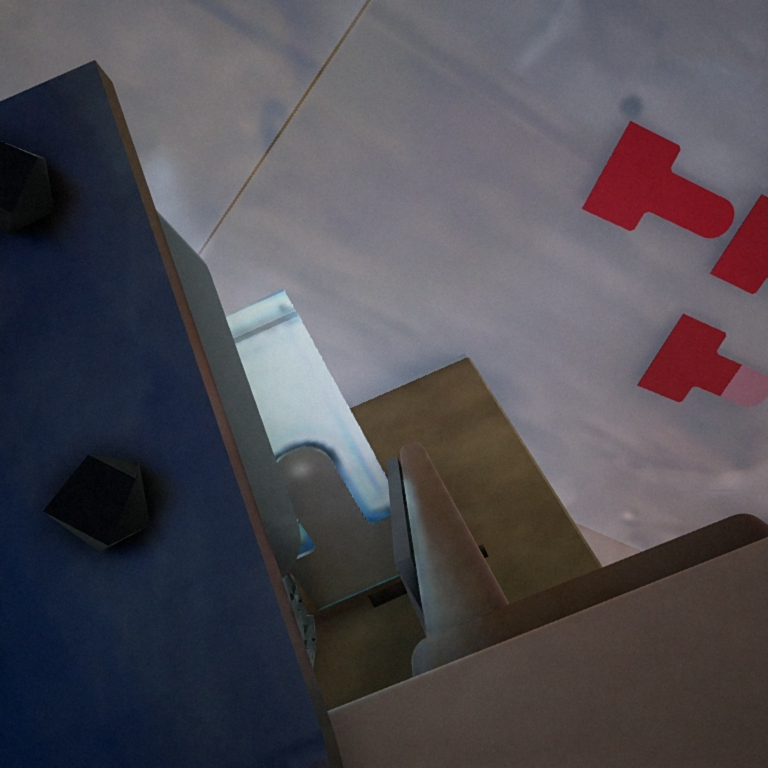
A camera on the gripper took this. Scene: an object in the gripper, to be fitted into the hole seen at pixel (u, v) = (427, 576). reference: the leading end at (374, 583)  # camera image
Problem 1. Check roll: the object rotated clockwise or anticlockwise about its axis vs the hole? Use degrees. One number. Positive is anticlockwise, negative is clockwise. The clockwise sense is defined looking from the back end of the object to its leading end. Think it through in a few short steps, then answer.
Across its leading end, its midline runs from (318, 607) to (430, 559)
Matched to the hole, that would run from (319, 608) to (430, 558)
So it's rolled about 1° clockwise
Answer: -1
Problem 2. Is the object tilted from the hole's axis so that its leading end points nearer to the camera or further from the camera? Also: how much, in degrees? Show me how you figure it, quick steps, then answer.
Leading end at (374, 583)
30 mm back along its center line: (309, 481)
If it were straight, that would be at (304, 456)
The difference has a component of 20.8 px nearer to the camera
At about 3.16 px/mm, that's 20.8 / 3.16 = 6.6 mm
Its back end leans asin(6.6 / 30) = 13° that way, so its leading end points further from the camera
Answer: 13 deg further
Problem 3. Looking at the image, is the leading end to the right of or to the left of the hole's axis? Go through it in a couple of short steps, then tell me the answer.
Leading end at (374, 583), hole at (427, 576)
Gap along the axis ≈ 3.0 mm
Pushed straight in, it lands at (380, 595)
Its miss has a component of 49.7 px to the left
Scale that way ≈ 5.54 px/mm
Offset = 49.7 / 5.54 = 9.0 mm
Answer: Left
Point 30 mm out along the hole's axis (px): (362, 449)
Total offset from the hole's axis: 9.1 mm
